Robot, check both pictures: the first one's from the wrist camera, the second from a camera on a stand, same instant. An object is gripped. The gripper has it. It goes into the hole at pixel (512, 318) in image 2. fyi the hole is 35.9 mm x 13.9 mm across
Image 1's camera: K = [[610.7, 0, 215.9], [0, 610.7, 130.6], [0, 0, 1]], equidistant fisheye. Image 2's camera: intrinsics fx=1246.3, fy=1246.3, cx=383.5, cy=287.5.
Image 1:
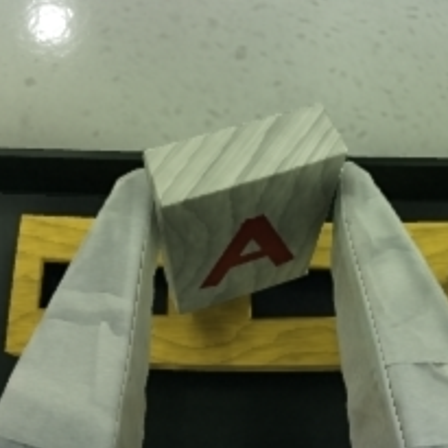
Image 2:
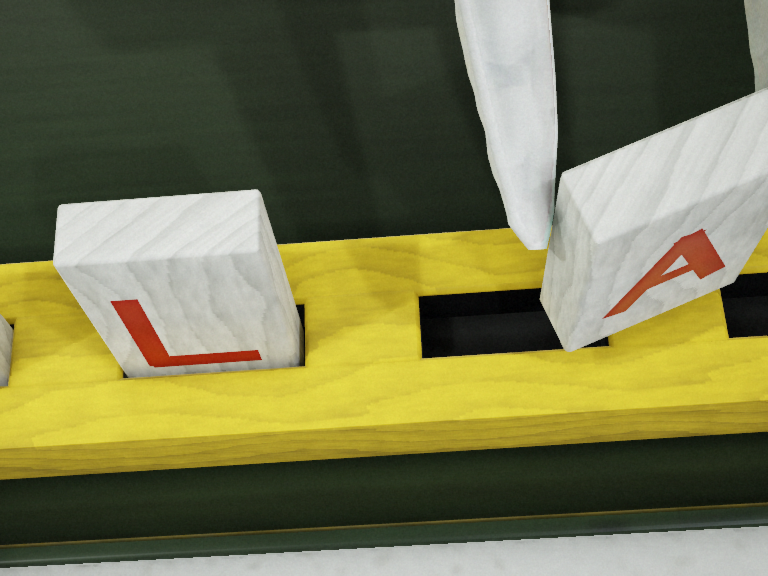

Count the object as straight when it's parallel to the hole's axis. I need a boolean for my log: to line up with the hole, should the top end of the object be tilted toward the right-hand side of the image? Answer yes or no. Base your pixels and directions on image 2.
no
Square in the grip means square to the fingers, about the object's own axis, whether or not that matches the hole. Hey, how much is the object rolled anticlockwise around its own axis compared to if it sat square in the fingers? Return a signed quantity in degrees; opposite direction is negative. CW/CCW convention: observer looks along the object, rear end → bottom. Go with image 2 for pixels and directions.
+20
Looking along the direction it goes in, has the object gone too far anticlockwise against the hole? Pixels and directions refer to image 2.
Yes
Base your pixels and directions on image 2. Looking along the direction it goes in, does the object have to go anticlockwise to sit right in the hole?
No
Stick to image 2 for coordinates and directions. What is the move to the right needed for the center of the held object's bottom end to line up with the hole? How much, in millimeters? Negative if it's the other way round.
-22.0
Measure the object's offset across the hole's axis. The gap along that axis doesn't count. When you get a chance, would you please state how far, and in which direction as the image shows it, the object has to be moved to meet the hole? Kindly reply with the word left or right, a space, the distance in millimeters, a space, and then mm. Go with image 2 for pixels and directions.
left 22.0 mm
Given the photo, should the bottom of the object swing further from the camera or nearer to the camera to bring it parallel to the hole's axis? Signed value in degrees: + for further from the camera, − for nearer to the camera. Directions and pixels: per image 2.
-8
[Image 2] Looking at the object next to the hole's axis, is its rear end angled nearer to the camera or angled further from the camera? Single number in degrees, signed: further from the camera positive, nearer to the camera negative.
-8
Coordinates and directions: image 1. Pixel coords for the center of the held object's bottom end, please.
(236, 274)
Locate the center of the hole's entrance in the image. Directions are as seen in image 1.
(317, 292)
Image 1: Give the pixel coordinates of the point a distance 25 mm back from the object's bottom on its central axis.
(240, 231)
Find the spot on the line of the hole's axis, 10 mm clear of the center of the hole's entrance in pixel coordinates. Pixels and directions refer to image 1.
(323, 284)
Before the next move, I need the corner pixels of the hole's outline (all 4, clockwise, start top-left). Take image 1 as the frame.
(250, 266), (380, 266), (383, 316), (250, 318)
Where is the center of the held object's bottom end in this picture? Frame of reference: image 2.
(636, 289)
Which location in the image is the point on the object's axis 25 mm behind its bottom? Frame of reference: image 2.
(656, 240)
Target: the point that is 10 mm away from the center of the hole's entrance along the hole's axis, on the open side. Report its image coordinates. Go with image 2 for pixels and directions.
(513, 295)
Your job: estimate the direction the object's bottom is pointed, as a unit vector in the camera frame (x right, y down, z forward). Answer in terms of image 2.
[0.07, 0.32, 0.95]
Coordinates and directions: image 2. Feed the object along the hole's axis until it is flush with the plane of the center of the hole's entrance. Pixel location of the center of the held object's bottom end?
(629, 318)
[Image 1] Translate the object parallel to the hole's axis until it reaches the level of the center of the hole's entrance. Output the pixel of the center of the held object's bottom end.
(235, 285)
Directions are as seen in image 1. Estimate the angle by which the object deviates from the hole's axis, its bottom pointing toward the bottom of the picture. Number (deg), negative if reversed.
+8
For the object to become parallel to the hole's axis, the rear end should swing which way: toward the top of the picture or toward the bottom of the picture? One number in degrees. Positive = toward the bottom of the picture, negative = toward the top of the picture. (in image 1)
+8
